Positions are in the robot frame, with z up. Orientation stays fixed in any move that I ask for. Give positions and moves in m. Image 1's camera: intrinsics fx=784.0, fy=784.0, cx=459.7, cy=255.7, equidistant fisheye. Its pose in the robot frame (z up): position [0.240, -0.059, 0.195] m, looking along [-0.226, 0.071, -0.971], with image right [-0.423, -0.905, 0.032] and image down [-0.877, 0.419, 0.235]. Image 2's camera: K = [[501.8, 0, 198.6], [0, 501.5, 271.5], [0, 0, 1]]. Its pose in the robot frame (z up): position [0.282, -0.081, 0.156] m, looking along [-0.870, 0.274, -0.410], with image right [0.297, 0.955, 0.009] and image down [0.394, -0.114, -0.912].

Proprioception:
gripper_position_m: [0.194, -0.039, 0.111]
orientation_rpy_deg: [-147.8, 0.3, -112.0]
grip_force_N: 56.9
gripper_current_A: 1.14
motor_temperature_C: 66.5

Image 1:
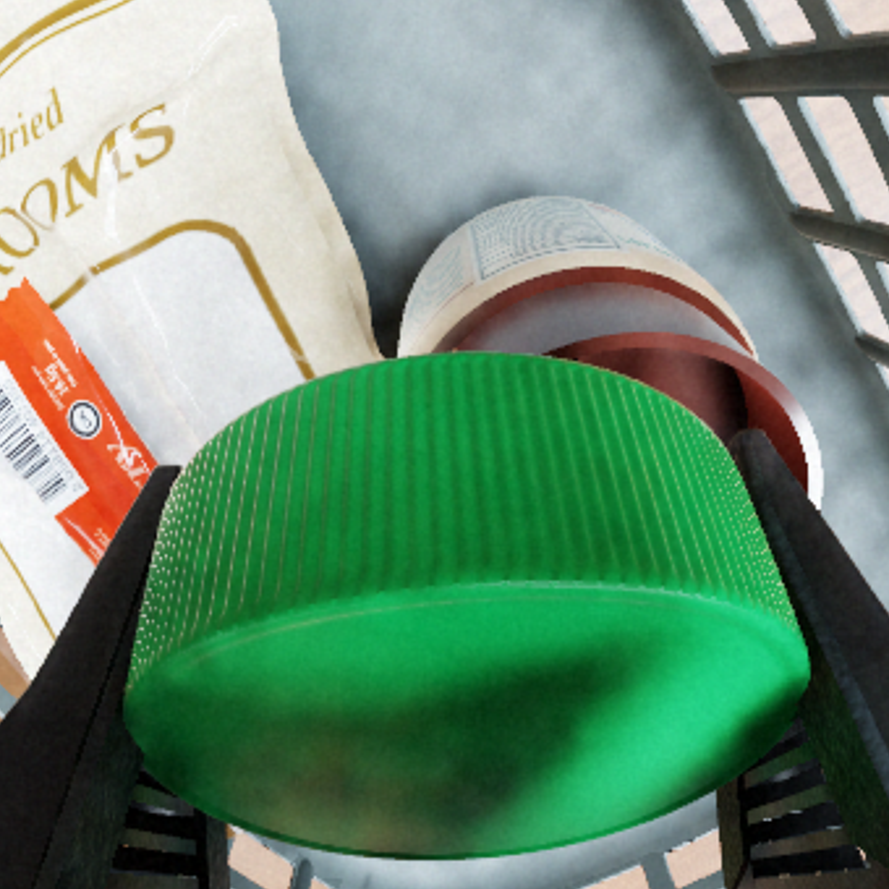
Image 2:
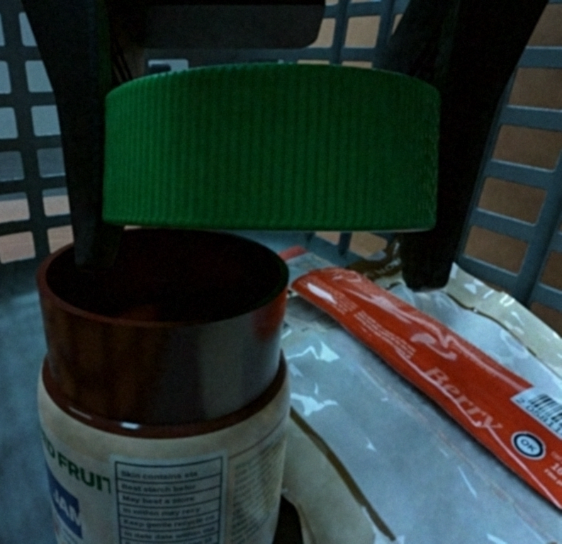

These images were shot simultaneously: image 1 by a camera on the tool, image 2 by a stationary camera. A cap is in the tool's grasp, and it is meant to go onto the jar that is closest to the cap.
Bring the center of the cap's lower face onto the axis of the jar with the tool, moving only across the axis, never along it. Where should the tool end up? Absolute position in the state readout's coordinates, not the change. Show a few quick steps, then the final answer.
Now at [0.194, -0.039, 0.111]
Move by [-0.012, -0.019, 0.000]
x: 0.194 - 0.012 = 0.182
y: -0.039 - 0.019 = -0.058
z: 0.111 + 0.000 = 0.111
Answer: [0.182, -0.058, 0.111]

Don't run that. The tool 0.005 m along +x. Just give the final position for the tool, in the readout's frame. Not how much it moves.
[0.199, -0.039, 0.111]
